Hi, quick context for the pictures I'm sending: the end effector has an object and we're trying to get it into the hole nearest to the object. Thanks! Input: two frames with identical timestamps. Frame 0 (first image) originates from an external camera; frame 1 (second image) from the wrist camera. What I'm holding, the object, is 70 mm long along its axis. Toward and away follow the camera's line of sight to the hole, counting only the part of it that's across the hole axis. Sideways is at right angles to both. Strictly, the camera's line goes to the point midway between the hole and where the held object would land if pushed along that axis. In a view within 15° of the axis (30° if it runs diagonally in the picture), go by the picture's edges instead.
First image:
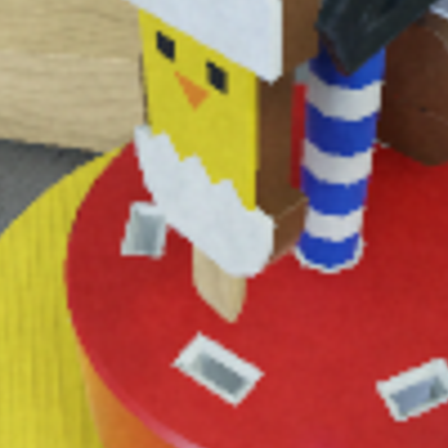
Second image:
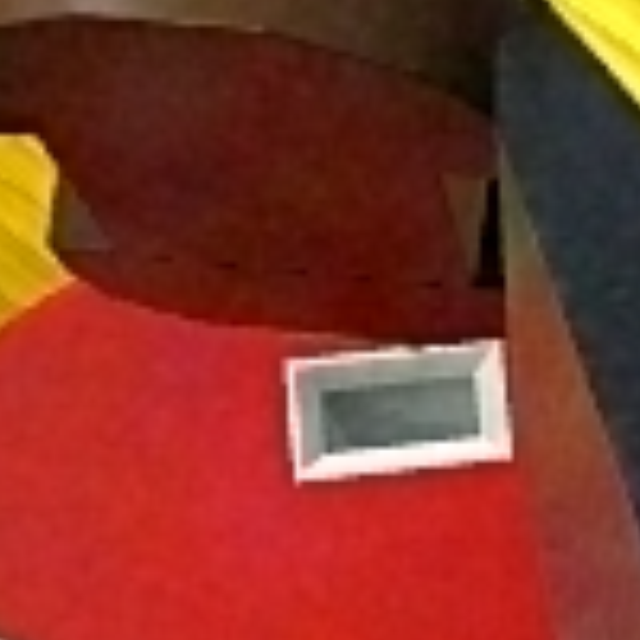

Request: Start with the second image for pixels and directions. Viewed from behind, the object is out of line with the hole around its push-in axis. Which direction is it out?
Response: Clockwise
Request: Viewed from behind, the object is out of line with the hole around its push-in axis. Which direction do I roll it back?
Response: Counterclockwise
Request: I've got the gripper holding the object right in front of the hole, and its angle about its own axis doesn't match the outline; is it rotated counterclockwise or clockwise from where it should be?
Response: It's rotated 12° clockwise from where it should be.
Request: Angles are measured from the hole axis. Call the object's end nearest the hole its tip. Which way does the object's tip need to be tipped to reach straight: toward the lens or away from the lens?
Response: Toward the lens, by 2°.
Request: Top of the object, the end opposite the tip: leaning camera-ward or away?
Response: Camera-ward
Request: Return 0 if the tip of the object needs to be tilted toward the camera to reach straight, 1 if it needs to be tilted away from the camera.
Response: 0
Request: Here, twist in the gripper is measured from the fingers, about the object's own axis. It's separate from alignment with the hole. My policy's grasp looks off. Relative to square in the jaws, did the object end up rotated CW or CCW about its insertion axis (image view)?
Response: CW
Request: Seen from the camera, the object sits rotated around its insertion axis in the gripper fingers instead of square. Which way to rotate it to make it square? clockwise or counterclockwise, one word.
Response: counterclockwise
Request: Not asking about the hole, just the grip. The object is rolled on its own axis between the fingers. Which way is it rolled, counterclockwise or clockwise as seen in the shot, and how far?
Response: Clockwise, 10°
